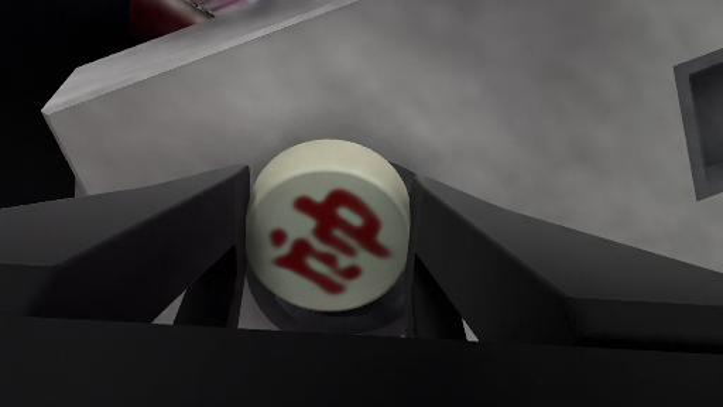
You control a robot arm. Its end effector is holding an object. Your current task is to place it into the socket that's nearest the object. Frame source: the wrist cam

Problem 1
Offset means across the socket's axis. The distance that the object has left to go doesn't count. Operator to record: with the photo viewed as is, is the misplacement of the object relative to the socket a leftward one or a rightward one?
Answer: Leftward

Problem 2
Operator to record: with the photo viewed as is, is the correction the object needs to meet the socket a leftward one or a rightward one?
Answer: Rightward

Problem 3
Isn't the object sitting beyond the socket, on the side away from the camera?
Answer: No

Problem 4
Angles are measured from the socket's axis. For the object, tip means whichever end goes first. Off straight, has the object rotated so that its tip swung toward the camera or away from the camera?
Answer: Toward the camera

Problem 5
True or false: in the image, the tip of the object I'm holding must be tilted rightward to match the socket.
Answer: False

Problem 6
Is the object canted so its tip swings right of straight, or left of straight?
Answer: Right
